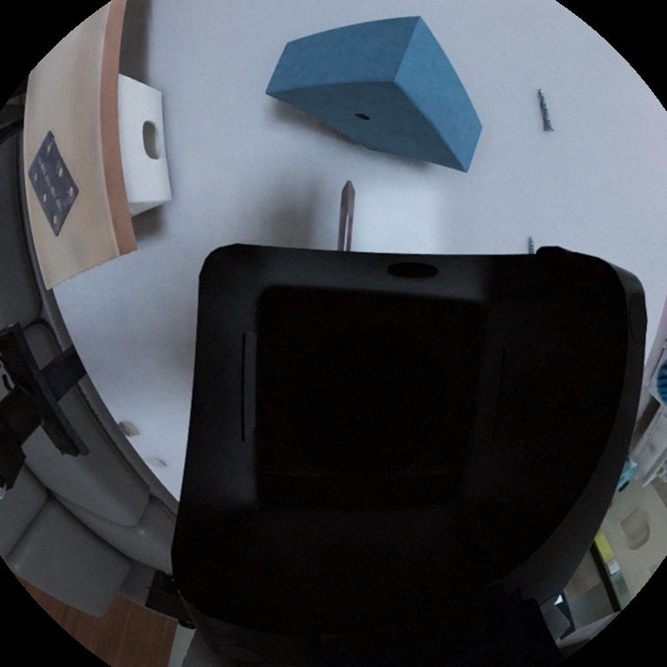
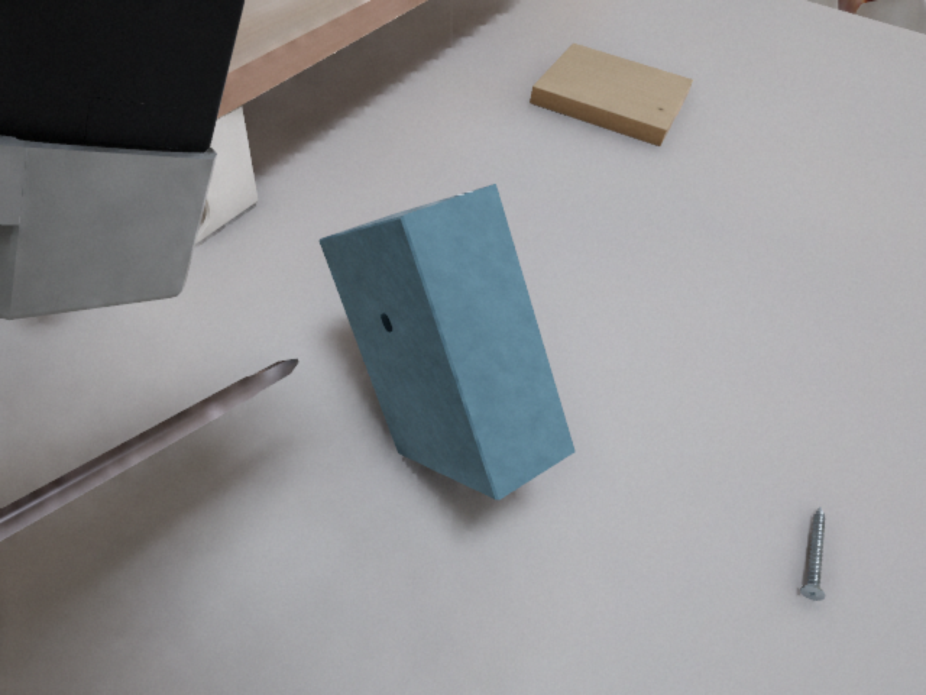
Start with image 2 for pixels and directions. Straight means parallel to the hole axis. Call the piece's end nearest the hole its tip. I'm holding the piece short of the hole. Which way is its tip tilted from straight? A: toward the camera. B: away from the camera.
B
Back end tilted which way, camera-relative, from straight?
Toward the camera.
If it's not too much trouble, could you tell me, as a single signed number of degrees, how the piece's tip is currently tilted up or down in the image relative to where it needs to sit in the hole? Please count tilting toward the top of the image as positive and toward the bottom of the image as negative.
+6°
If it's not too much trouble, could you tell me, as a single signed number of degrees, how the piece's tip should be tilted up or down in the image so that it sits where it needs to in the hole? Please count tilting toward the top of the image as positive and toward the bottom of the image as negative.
-6°
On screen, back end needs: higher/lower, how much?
Higher, 6°
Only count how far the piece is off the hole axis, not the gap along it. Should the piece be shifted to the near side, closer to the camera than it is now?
No
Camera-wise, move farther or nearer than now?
Farther
